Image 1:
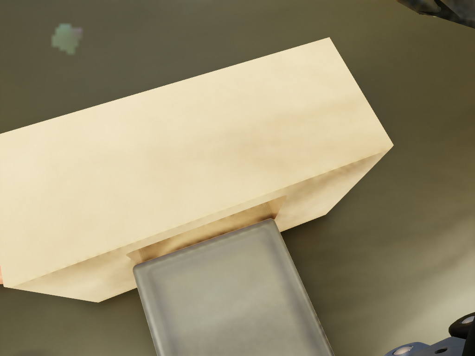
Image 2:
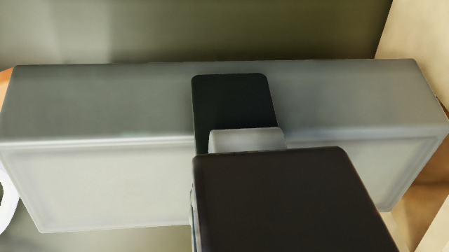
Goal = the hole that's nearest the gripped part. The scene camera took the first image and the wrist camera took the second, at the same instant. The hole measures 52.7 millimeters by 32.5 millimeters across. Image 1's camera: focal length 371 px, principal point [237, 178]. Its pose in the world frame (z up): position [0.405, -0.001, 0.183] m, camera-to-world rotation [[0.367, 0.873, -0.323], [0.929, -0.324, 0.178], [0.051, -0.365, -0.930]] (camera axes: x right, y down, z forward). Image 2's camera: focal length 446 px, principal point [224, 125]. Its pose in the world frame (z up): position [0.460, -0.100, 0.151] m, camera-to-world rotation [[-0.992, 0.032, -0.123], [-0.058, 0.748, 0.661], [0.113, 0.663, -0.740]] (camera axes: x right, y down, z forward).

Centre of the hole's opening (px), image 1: [210, 234]
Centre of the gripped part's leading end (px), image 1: [202, 249]
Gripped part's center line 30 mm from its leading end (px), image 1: [232, 331]
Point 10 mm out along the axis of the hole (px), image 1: [221, 262]
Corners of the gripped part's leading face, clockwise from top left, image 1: [130, 264], [274, 215], [254, 238], [135, 280]
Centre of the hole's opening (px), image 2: [417, 170]
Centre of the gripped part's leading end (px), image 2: [403, 139]
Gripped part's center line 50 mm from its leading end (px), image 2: [262, 145]
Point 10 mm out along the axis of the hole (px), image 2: [389, 171]
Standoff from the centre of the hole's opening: 2 mm
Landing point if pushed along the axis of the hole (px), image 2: [408, 139]
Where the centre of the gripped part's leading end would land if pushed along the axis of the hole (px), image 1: [200, 245]

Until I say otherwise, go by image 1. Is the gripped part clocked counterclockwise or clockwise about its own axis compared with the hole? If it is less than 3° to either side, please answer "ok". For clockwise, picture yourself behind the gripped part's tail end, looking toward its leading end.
Clockwise

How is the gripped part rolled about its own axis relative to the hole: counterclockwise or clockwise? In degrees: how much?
Clockwise, 9.2°

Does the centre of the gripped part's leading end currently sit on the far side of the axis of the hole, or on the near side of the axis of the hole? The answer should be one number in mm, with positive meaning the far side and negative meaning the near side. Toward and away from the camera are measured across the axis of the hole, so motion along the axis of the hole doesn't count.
+11

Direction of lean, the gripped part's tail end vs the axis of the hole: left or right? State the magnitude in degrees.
Right, 0.3°

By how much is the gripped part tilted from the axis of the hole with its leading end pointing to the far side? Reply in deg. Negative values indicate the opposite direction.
-0.1
